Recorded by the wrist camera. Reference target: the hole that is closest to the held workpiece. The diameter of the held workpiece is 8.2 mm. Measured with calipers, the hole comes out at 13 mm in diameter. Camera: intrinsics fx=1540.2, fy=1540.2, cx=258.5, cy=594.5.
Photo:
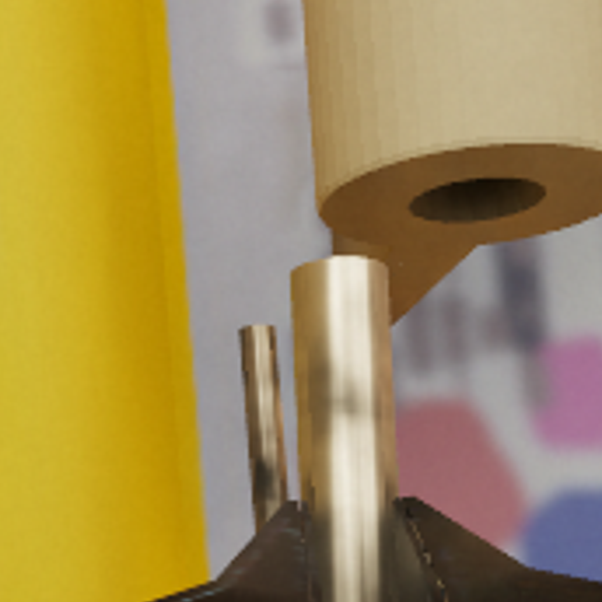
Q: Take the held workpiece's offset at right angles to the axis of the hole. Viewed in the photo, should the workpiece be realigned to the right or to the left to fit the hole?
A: Right

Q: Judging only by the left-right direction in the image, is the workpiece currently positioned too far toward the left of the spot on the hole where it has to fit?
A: Yes

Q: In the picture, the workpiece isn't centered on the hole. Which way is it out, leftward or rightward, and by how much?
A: Leftward, 12.9 mm

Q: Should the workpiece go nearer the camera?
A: No

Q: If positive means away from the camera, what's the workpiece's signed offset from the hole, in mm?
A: -16.3 mm
